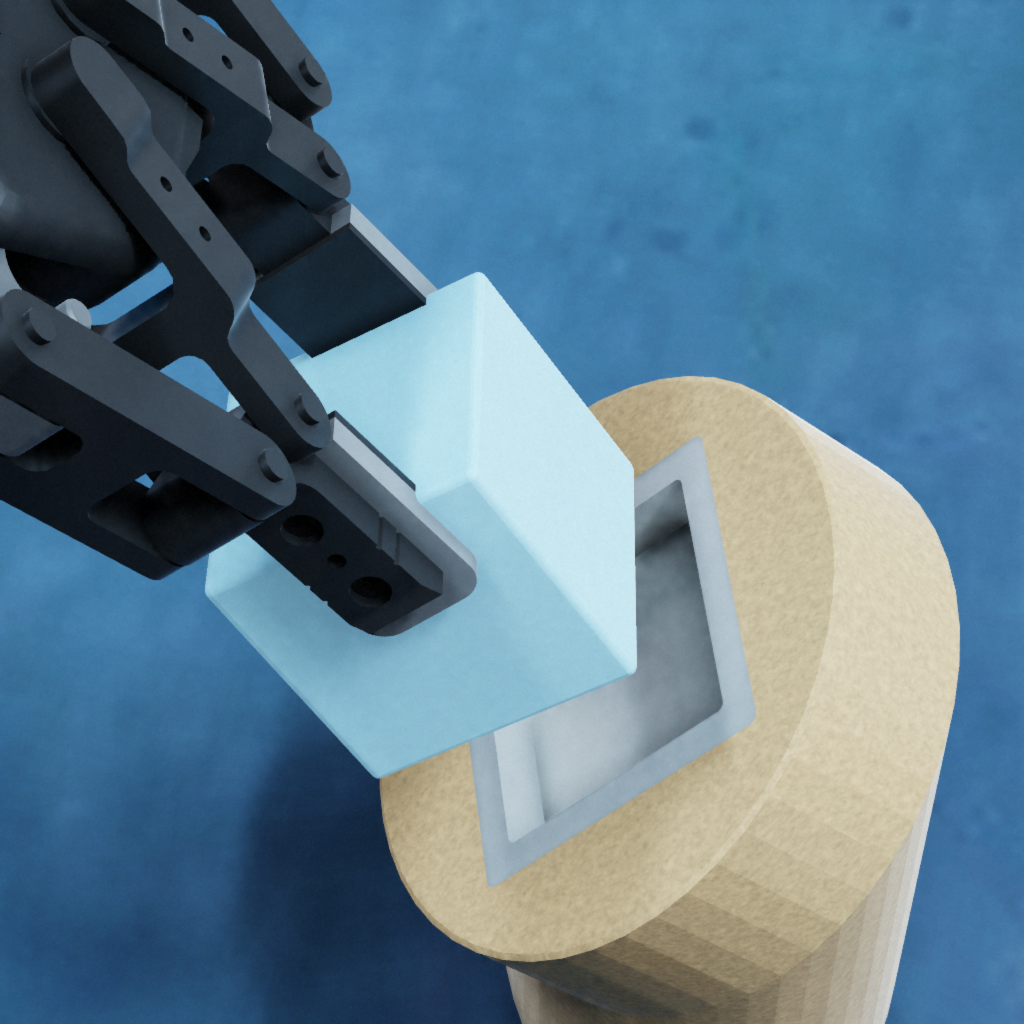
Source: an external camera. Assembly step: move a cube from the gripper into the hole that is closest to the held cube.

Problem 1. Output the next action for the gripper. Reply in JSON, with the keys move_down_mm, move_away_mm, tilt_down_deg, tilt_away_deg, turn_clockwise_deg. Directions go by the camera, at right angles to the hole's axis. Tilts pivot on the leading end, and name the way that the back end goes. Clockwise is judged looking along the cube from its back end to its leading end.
{"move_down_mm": -1.4, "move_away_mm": 15.3, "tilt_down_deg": 17, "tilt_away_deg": 0, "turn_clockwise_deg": -1}
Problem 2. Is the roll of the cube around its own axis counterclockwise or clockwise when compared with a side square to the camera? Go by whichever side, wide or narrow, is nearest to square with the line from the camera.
Clockwise
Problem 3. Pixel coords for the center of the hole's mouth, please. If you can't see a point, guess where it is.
(595, 659)
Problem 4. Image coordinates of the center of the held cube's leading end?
(508, 622)
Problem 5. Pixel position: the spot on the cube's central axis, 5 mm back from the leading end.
(492, 603)
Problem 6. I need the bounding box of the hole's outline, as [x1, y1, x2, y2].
[478, 476, 724, 845]
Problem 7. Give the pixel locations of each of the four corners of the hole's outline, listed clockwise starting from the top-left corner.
(478, 616), (680, 476), (724, 707), (509, 845)
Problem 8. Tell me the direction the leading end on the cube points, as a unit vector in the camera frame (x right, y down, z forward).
[0.52, 0.64, 0.57]
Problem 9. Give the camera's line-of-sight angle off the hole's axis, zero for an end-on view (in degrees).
50
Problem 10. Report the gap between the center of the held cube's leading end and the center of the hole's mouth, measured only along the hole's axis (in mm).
33
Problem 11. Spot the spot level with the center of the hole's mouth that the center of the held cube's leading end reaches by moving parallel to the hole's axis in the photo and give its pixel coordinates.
(641, 693)
